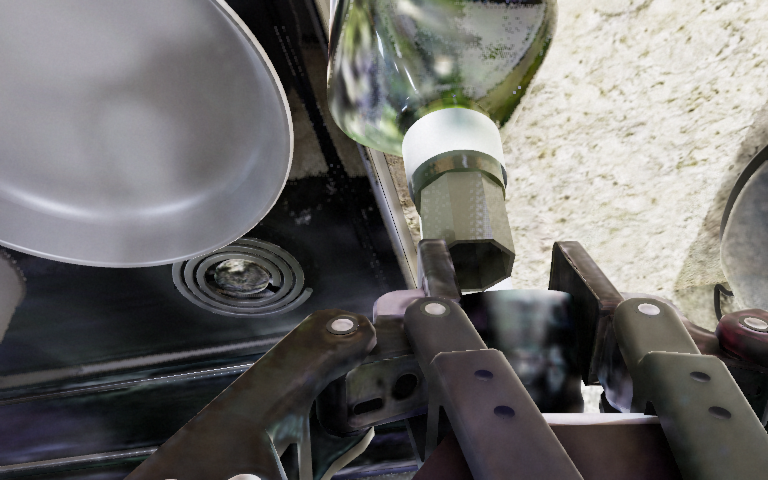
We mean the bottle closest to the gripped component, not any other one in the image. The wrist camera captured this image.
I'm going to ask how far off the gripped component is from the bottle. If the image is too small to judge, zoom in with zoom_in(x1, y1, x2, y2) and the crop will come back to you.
zoom_in(370, 170, 650, 450)
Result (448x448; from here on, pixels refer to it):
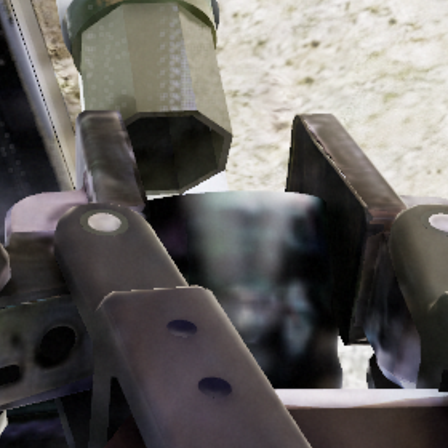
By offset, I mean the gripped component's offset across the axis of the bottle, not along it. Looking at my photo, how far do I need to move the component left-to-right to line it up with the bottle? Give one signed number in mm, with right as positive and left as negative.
-8.5 mm
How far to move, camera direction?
8.5 mm away from the camera.
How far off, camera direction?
8.5 mm too close to the camera.
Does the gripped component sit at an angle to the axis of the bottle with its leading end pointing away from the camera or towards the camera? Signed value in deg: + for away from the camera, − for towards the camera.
-23
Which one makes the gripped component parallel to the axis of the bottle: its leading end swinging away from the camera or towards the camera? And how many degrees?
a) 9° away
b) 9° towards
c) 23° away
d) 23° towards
c
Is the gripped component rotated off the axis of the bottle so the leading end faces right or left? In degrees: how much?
right, 7°
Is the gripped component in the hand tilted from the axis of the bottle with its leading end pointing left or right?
right
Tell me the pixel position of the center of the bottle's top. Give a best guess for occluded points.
(160, 155)
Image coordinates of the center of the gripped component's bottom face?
(223, 209)
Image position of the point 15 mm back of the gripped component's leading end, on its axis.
(229, 308)
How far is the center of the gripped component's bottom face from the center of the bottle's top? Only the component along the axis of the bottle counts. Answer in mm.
18.5 mm
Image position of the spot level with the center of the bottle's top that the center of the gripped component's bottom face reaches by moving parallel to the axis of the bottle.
(205, 117)
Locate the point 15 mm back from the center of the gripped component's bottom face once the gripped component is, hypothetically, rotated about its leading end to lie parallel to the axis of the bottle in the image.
(240, 295)
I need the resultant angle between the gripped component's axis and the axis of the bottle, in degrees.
24°
